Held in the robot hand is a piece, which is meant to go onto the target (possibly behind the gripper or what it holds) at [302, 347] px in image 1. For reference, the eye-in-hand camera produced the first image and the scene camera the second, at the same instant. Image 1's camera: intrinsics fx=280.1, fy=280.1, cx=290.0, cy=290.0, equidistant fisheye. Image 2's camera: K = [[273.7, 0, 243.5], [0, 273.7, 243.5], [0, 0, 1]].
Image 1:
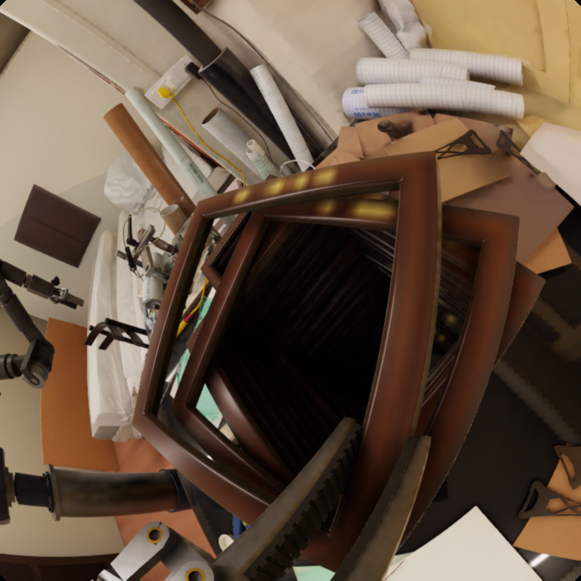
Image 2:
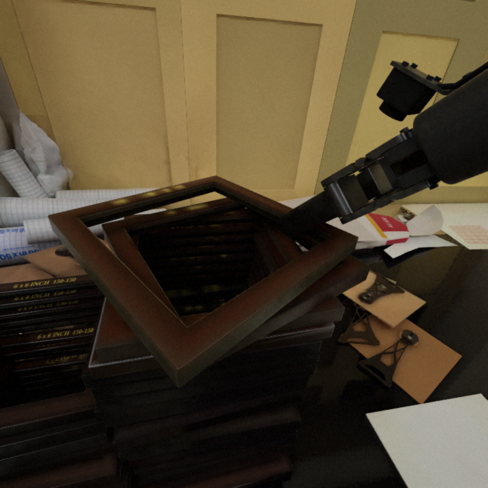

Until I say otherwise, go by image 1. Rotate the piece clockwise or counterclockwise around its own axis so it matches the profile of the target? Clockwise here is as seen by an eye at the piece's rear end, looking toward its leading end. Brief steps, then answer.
Across its leading end, its midline runs from (220, 486) to (296, 189)
Matched to the target, that would run from (201, 470) to (319, 187)
So it's rolled about 11° counterclockwise
=> Clockwise

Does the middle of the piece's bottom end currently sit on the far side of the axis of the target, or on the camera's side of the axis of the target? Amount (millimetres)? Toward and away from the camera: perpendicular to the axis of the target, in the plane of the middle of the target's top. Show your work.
Image 1: leading end at (257, 332), target at (302, 347)
Image 2: leading end at (205, 241), target at (227, 243)
Let g be the gap along the axis, d the offset away from image 1's camera, and s the offset downward in image 1
s ≈ 0.1 mm
In image 1 it looks 25.0 mm out along the axis: 0.56 g + 0.83 d = 25.0
In image 2 it looks 1.5 mm out along the axis: 0.84 g - 0.33 d - 0.43 s = 1.5
Solving: g = 10.8 mm, d = 22.8 mm
=> 22.8 mm to the far side

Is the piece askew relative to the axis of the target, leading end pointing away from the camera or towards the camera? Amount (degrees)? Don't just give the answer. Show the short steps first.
If it were straight, the piece would be seen about 44° from end-on
It's seen about 43° from end-on
Its rear end leans 44 - 43 = 1° towards the camera, so its leading end points away from the camera
=> 1 degree away
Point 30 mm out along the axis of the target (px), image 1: (264, 334)
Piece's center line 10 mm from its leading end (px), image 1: (244, 327)
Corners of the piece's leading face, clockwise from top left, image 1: (211, 209), (440, 169), (367, 564), (148, 426)
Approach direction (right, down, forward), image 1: [0.57, 0.34, 0.75]
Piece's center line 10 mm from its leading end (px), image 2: (205, 231)
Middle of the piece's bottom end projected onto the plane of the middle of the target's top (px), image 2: (206, 251)
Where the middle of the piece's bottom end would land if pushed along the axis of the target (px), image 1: (270, 336)
